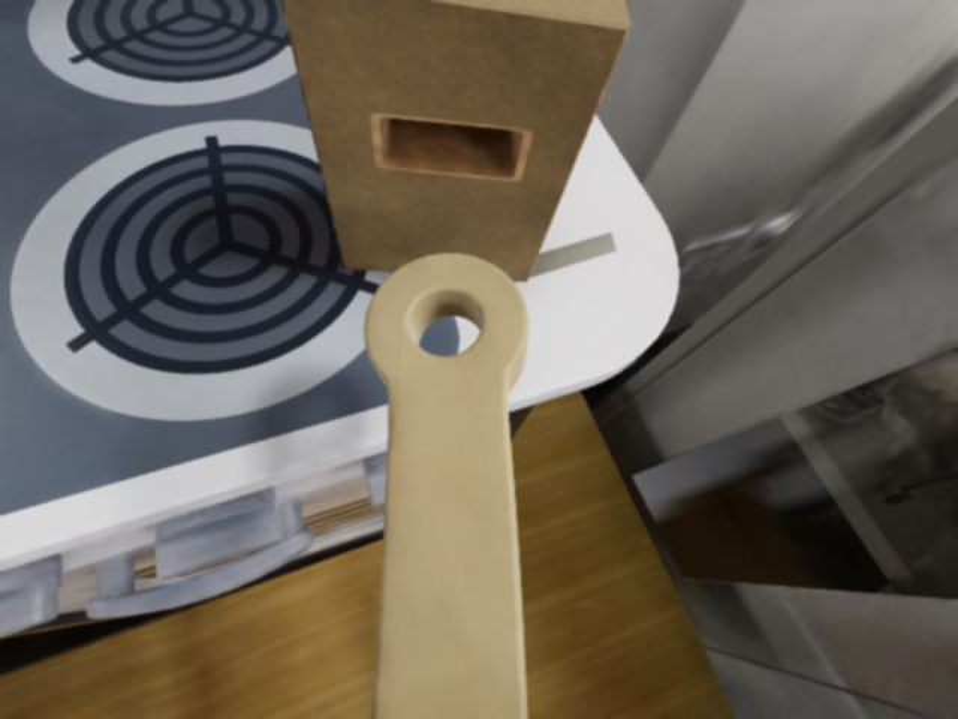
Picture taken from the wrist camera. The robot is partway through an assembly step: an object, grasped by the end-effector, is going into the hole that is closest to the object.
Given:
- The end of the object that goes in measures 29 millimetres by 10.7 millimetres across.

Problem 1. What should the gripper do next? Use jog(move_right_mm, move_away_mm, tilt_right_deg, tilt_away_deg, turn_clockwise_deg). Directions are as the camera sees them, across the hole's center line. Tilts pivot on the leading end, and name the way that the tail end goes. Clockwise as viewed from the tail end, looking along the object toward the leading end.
jog(0.3, 0.1, -2, 0, 10)
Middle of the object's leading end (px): (447, 267)
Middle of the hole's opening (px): (451, 149)
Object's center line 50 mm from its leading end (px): (448, 543)
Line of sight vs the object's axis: 54°
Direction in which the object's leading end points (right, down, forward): [-0.04, -0.91, 0.41]
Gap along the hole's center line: 32.9 mm
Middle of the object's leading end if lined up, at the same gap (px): (448, 267)
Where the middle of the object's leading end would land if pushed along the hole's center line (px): (450, 149)
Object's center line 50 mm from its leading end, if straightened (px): (439, 543)
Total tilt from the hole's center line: 2°
